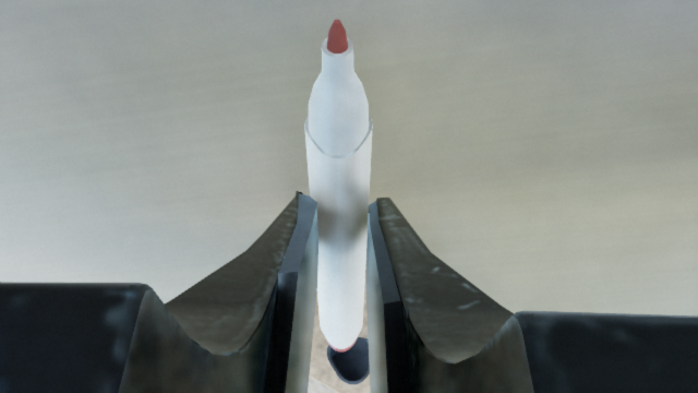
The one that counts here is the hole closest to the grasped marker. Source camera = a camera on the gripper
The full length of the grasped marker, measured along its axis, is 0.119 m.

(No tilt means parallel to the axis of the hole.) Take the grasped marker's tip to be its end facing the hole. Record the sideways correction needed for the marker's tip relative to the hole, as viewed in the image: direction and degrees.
Left, 3°
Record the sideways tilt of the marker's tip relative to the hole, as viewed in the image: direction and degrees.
Right, 3°
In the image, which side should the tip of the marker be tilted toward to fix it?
Left
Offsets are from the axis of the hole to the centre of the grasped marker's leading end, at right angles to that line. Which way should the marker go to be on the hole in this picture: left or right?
right
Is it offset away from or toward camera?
Toward
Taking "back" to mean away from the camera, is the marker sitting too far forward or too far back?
too far forward
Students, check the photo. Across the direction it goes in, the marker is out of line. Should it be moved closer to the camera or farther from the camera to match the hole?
Farther
